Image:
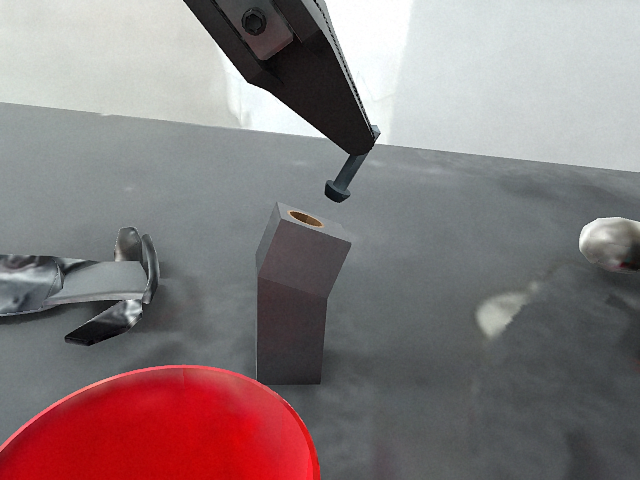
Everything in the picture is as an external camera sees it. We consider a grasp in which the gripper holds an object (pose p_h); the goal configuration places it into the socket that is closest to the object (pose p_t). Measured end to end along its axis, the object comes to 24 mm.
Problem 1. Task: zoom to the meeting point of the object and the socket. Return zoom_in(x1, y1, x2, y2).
zoom_in(220, 60, 440, 280)
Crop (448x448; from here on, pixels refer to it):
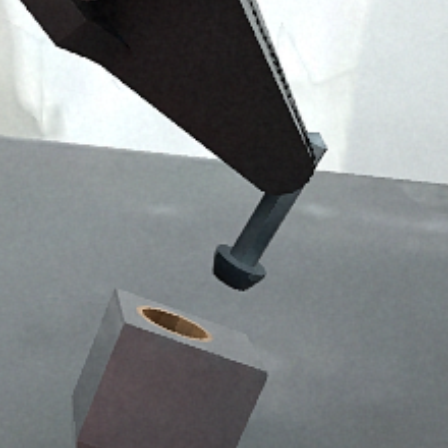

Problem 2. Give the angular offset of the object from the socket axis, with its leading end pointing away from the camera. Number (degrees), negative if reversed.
9

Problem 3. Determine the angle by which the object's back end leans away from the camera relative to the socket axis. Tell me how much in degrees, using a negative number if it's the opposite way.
-9

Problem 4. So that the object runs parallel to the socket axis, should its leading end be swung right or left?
right

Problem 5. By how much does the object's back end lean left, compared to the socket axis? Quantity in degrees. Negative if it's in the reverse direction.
-7
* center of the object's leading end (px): (228, 282)
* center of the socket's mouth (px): (175, 323)
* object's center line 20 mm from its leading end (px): (304, 156)
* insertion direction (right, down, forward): [-0.38, 0.88, 0.27]
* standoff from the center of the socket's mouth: 8.5 mm
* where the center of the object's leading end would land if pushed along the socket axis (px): (204, 338)
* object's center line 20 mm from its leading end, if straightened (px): (287, 144)
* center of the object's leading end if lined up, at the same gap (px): (198, 267)
